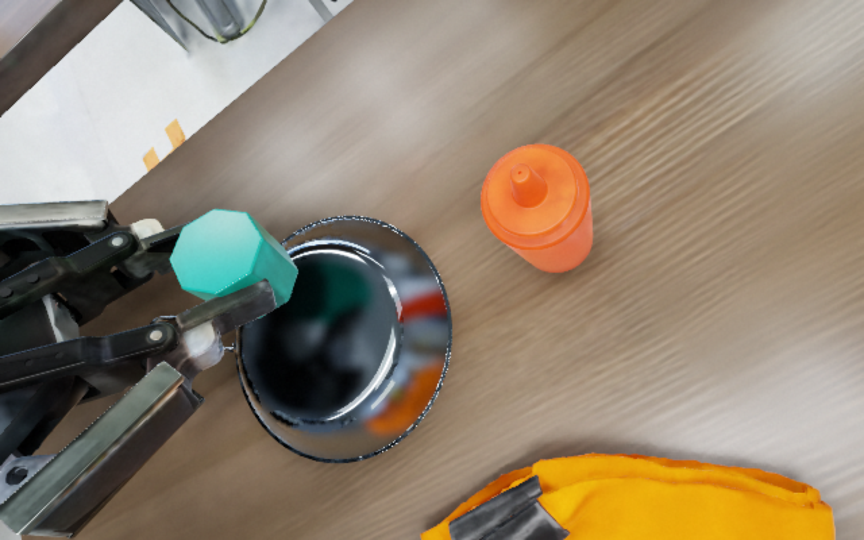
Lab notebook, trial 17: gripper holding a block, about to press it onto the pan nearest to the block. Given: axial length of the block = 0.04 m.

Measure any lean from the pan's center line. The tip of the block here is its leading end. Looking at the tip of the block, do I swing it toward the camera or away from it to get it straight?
Toward
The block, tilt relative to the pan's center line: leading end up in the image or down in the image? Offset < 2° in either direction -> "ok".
Down
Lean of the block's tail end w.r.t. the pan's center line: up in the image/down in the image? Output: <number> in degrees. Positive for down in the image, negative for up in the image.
-12
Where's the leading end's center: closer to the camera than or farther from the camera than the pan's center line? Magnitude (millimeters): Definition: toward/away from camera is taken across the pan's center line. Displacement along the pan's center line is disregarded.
23 mm farther
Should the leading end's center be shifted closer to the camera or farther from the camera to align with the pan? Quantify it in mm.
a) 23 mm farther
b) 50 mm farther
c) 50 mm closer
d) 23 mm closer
d
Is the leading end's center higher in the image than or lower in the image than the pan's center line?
Higher
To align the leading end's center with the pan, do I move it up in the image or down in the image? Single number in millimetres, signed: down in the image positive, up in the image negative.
21
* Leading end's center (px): (259, 280)
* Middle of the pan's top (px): (311, 332)
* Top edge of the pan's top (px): (327, 246)
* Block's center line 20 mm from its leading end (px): (239, 266)
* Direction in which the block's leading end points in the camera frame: [0.10, 0.34, 0.93]
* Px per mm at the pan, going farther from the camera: 1.7
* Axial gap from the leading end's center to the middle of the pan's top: 19 mm
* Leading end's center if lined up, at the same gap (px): (289, 330)
